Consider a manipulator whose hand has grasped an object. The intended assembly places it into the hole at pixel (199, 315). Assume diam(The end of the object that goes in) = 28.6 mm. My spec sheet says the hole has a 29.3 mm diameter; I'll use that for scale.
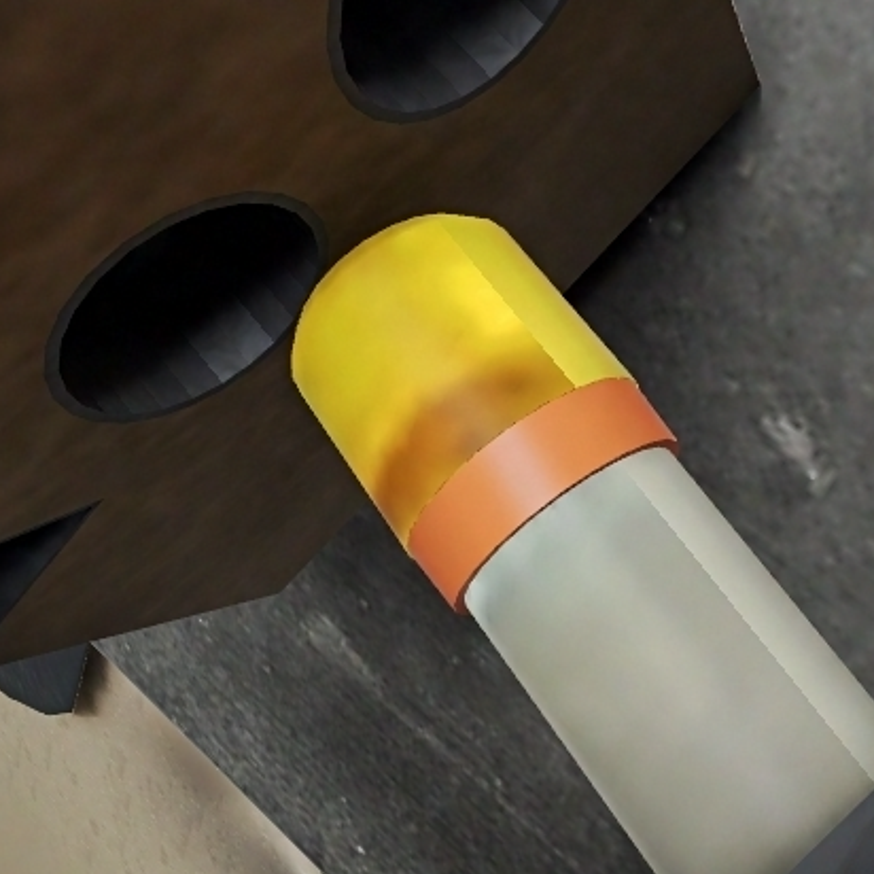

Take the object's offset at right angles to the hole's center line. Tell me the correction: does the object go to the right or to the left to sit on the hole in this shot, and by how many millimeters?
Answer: To the left, 16.9 millimeters
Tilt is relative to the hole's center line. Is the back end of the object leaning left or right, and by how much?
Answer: Left, 4°
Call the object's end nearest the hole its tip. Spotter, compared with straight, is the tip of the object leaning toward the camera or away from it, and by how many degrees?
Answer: Away from the camera, 4°
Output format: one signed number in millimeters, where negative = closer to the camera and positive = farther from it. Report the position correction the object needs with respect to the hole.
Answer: -6.5
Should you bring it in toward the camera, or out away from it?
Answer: In toward the camera
